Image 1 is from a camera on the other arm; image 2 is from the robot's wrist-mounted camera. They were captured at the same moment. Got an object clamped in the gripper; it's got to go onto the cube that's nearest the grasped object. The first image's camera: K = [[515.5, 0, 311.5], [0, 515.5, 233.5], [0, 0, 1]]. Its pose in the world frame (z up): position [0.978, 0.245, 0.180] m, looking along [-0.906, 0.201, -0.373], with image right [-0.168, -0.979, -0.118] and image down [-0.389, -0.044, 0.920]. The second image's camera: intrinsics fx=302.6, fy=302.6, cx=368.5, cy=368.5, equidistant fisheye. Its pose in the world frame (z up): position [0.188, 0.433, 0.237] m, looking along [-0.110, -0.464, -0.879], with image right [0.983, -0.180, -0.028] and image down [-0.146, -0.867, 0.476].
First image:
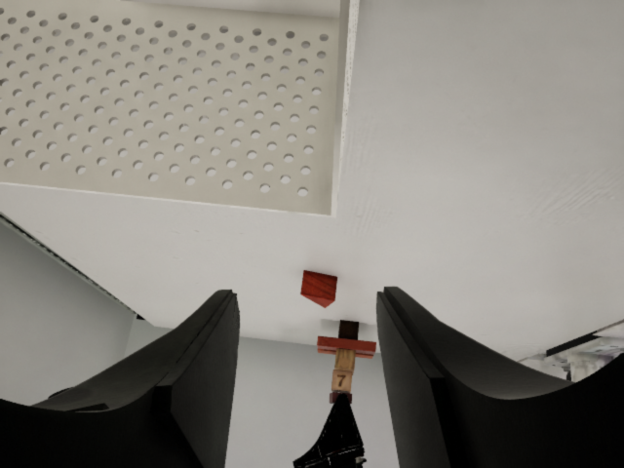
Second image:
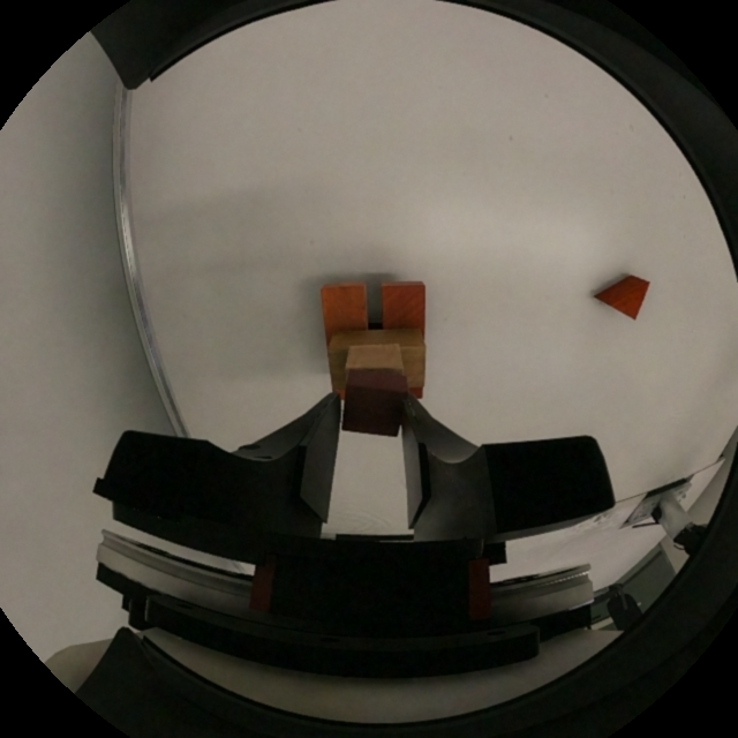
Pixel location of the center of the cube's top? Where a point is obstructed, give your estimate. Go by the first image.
[340, 391]
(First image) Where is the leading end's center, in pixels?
[340, 393]
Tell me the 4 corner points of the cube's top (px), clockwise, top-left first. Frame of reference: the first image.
[331, 389], [350, 391], [350, 393], [331, 391]
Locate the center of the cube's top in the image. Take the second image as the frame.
[375, 392]
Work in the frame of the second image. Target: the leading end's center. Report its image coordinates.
[374, 395]
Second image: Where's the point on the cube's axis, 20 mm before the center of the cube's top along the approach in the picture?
[374, 415]
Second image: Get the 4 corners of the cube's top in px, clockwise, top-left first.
[344, 369], [403, 366], [403, 414], [349, 415]
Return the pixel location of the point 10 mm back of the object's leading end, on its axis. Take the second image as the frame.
[373, 407]
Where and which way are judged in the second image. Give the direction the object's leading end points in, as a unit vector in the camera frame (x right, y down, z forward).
[0.04, -0.52, 0.85]
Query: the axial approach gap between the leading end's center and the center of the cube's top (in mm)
2
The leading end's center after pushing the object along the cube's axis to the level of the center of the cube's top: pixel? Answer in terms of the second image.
[374, 392]
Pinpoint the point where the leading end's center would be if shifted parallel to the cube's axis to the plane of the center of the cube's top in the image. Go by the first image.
[340, 391]
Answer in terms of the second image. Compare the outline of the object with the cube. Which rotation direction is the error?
Clockwise
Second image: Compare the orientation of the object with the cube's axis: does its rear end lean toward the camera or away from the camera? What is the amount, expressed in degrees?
3° away
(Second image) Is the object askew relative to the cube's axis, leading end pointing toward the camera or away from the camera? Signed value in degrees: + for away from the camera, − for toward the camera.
-3
